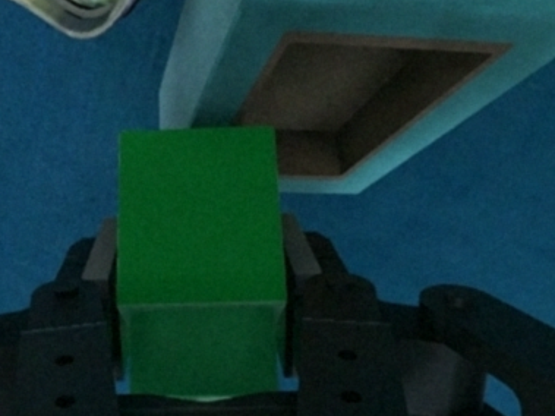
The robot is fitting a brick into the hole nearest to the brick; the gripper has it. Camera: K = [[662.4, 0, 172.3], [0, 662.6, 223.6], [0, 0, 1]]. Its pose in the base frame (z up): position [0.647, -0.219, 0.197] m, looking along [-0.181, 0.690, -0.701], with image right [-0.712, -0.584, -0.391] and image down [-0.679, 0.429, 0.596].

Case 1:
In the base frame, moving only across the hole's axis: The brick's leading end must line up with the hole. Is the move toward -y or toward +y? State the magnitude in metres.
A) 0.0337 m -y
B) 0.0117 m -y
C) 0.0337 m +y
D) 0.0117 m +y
A
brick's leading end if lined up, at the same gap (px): (323, 150)
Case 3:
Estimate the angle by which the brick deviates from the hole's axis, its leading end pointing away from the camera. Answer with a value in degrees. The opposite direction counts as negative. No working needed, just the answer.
6
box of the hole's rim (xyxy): [208, 41, 494, 176]
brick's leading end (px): (197, 187)
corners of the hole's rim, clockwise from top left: (289, 41), (494, 53), (340, 176), (208, 173)
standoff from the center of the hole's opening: 0.0054 m
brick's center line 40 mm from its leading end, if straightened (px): (202, 357)
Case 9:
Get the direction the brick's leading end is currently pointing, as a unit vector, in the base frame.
[0.59, -0.17, -0.79]
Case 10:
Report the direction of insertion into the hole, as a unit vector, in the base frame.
[0.63, -0.24, -0.74]
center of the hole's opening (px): (321, 125)
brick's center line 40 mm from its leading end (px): (202, 355)
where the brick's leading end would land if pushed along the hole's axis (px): (196, 166)
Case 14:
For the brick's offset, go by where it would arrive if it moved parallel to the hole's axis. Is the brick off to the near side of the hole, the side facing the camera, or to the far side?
far
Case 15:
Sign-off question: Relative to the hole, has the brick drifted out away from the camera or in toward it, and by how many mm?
Out away from the camera, 21.1 mm
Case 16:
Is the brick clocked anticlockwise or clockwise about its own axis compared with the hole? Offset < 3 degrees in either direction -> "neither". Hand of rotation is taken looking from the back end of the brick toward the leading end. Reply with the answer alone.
anticlockwise
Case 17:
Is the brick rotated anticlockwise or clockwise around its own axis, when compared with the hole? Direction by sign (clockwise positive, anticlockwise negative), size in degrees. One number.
-10
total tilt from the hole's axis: 6 degrees
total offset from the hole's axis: 0.0351 m
